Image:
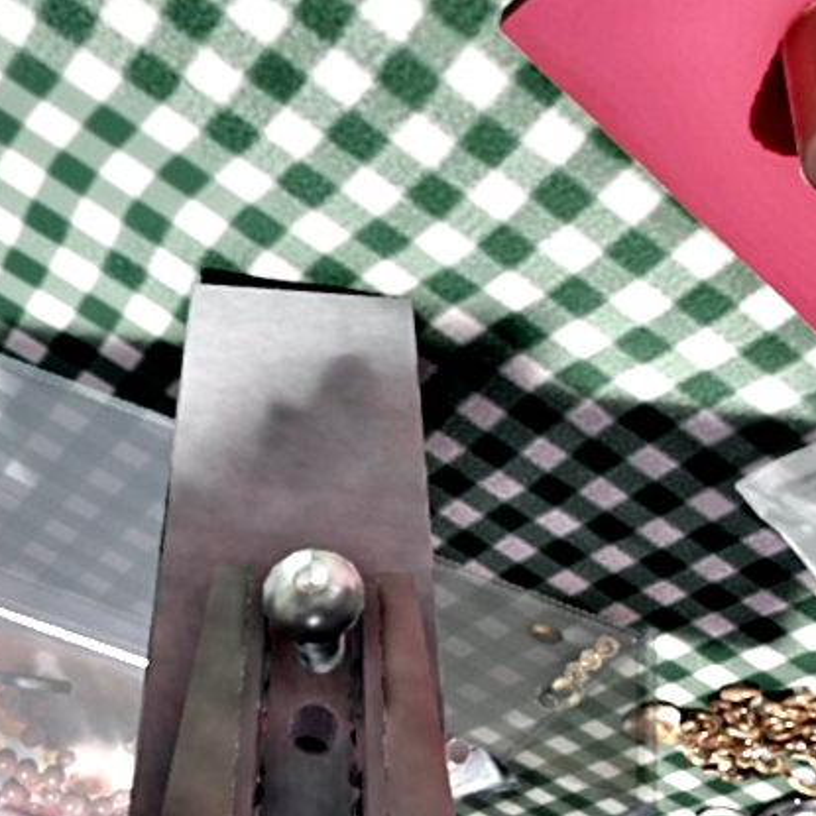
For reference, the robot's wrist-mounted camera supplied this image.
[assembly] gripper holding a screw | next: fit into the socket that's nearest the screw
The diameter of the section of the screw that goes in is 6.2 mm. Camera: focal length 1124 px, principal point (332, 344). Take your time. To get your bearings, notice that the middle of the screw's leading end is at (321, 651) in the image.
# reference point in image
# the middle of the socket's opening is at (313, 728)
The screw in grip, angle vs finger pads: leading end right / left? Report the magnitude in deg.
7° right
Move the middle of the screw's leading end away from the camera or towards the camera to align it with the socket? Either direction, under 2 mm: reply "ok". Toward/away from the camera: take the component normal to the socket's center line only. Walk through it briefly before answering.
Leading end at (321, 651), socket at (313, 728)
Gap along the axis ≈ 14.8 mm
Pushed straight in, it lands at (310, 705)
Its miss has a component of 21.9 px away from the camera
Scale that way ≈ 7.04 px/mm
Offset = 21.9 / 7.04 = 3.1 mm
=> towards
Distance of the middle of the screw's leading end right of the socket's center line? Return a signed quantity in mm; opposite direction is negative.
-1.0
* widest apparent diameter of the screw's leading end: 49 px
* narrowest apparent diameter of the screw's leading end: 42 px
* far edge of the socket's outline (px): (318, 705)
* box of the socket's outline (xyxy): [288, 704, 338, 753]
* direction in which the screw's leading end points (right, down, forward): [0.07, 0.72, 0.69]
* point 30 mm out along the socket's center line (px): (337, 610)
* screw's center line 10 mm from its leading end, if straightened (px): (329, 609)
